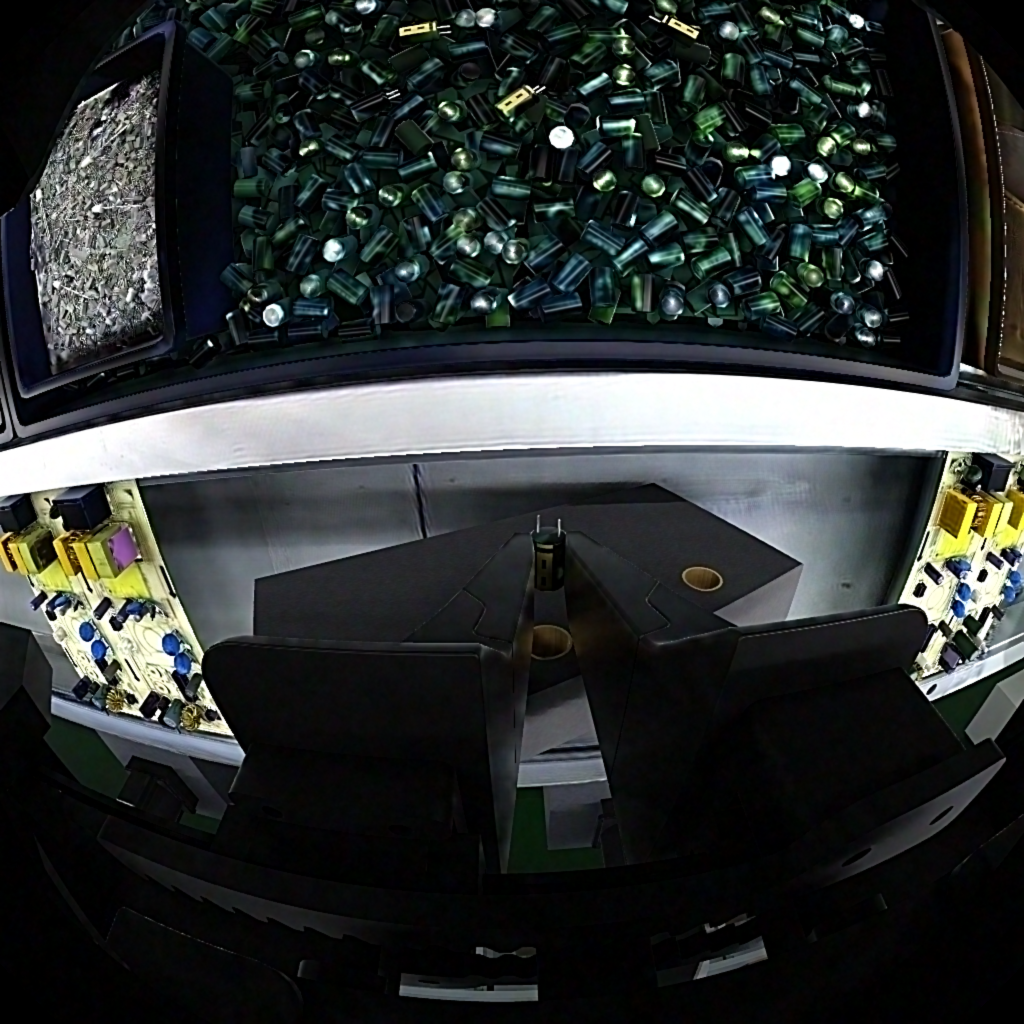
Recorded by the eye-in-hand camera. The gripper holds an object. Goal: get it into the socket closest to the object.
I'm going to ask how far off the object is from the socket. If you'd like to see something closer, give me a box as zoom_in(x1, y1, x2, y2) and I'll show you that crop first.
zoom_in(450, 490, 680, 720)
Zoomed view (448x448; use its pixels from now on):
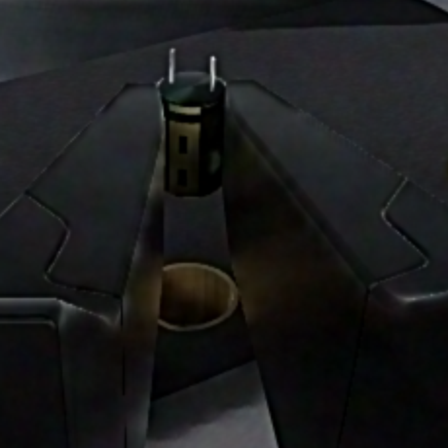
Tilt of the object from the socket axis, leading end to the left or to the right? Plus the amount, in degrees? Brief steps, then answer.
Leading end at (190, 181)
10 mm back along its center line: (191, 110)
If it were straight, that would be at (191, 110)
The difference has a component of 0.4 px to the right
At about 8.54 px/mm, that's 0.4 / 8.54 = 0.0 mm
Its tail end leans asin(0.0 / 10) = 0° that way
Final answer: 0°
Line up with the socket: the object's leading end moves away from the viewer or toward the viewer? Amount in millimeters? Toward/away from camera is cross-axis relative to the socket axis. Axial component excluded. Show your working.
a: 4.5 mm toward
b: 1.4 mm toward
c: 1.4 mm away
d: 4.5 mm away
Leading end at (190, 181), socket at (188, 295)
Gap along the axis ≈ 14.8 mm
Pushed straight in, it lands at (188, 273)
Its miss has a component of 22.3 px away from the viewer
Scale that way ≈ 5.01 px/mm
Offset = 22.3 / 5.01 = 4.5 mm
Final answer: a
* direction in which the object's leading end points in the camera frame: [0.02, 0.90, 0.43]
